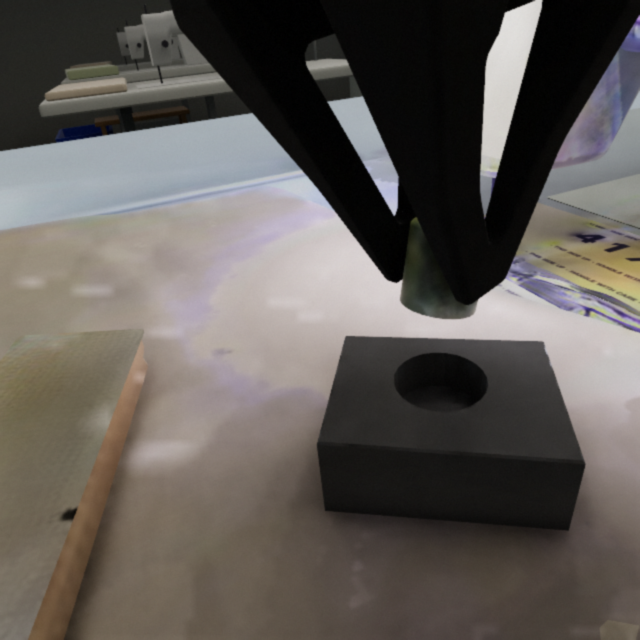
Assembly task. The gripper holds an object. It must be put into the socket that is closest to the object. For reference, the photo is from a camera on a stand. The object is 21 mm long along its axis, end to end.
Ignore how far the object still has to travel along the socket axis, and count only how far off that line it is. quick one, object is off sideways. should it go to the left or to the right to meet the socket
to the right

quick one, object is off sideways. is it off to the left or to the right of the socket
to the left

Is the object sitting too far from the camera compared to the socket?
Yes

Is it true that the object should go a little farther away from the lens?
No

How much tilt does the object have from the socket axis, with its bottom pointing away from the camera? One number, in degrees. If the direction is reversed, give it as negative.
-9

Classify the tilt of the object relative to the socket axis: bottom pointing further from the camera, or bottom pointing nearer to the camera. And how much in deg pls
nearer, 9 deg

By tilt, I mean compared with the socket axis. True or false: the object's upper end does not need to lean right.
true

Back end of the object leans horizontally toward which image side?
Right
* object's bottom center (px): [437, 303]
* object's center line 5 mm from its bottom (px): [440, 285]

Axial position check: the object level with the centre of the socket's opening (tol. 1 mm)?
no
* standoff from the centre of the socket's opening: 23 mm
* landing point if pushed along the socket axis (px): [434, 375]
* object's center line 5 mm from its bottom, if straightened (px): [437, 286]
